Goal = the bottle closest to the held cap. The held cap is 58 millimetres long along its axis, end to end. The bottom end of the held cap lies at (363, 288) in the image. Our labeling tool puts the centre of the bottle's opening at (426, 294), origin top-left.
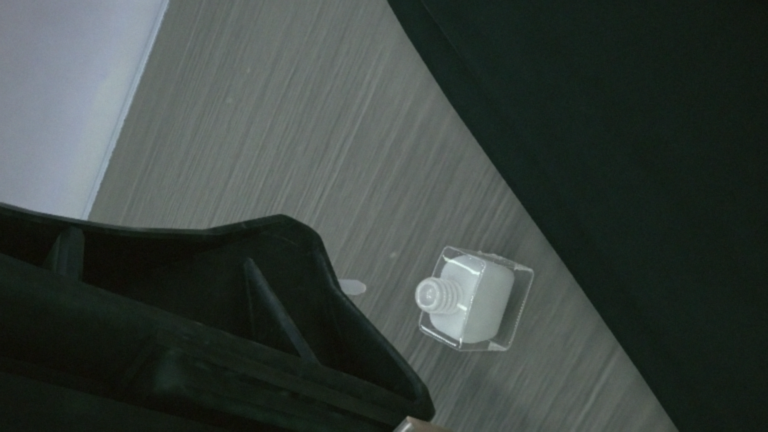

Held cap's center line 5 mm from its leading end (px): (351, 287)
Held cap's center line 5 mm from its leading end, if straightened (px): (351, 287)
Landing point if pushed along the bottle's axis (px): (433, 294)
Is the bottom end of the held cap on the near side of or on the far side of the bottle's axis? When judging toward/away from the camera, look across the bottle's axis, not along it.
Near side
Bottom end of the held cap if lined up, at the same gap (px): (355, 288)
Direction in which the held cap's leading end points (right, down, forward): [0.64, 0.14, 0.76]
